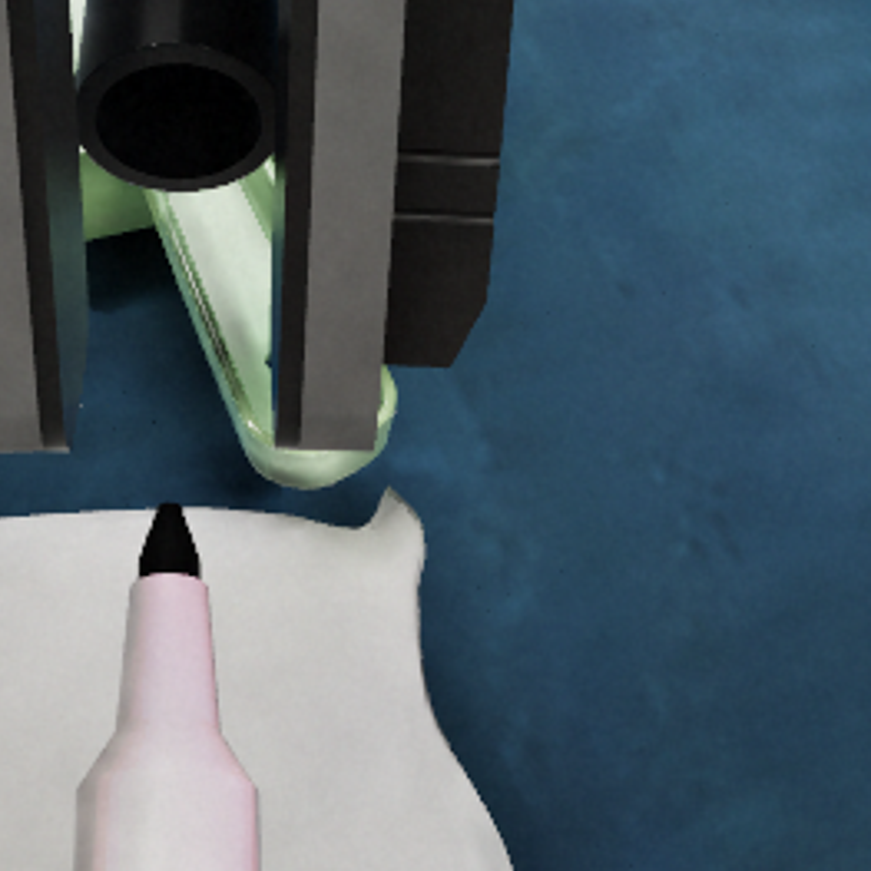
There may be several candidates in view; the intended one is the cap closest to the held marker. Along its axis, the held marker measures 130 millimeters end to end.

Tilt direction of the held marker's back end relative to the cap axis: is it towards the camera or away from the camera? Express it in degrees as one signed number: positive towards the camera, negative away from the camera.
-6.9

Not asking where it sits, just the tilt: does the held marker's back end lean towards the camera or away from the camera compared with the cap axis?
Away

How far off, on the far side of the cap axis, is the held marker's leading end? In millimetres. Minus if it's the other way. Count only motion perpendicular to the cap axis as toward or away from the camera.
5.2

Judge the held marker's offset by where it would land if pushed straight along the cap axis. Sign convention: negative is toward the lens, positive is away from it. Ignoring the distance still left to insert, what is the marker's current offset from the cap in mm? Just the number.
5.2
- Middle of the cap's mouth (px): (178, 123)
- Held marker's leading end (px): (169, 507)
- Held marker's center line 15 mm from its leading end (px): (167, 719)
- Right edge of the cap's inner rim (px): (261, 126)
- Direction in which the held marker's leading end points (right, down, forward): [0.01, -0.95, 0.30]
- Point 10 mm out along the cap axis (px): (175, 220)
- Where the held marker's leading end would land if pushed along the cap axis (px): (179, 170)
